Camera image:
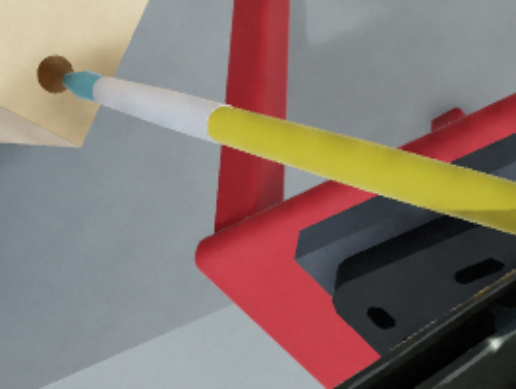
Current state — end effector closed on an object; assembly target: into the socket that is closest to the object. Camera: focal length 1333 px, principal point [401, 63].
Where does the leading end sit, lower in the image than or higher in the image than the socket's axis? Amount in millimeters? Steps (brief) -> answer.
Leading end at [67, 79], socket at [55, 74]
Gap along the axis ≈ 1.6 mm
Pushed straight in, it lands at [63, 79]
Its miss has a component of 5.9 px toward the bottom of the picture
Scale that way ≈ 6.28 px/mm
Offset = 5.9 / 6.28 = 0.9 mm
Answer: Lower, 0.9 mm

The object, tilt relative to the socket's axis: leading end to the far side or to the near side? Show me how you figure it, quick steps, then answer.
Leading end at [67, 79]
50 mm back along its center line: [249, 131]
If it were straight, that would be at [226, 75]
The difference has a component of 23.8 px to the far side
At about 6.67 px/mm, that's 23.8 / 6.67 = 3.6 mm
Its back end leans asin(3.6 / 50) = 4° that way, so its leading end points to the near side
Answer: Near side

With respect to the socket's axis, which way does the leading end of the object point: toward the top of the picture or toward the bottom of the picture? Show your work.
Leading end at [67, 79]
50 mm back along its center line: [249, 131]
If it were straight, that would be at [226, 75]
The difference has a component of 57.9 px toward the bottom of the picture
At about 7.69 px/mm, that's 57.9 / 7.69 = 7.5 mm
Its back end leans asin(7.5 / 50) = 9° that way, so its leading end points toward the top of the picture
Answer: Up

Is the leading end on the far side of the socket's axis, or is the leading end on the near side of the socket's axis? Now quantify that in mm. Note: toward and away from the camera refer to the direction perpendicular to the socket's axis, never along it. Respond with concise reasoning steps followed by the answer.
Leading end at [67, 79], socket at [55, 74]
Gap along the axis ≈ 1.6 mm
Pushed straight in, it lands at [63, 79]
Its miss has a component of 7.7 px to the far side
Scale that way ≈ 5.95 px/mm
Offset = 7.7 / 5.95 = 1.3 mm
Answer: Far side, 1.3 mm

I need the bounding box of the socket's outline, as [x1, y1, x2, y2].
[37, 54, 73, 93]

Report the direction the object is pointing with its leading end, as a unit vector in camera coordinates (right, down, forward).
[-0.66, -0.13, 0.74]

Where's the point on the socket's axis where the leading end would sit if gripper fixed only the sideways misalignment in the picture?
[59, 74]

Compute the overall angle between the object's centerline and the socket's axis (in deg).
10 degrees
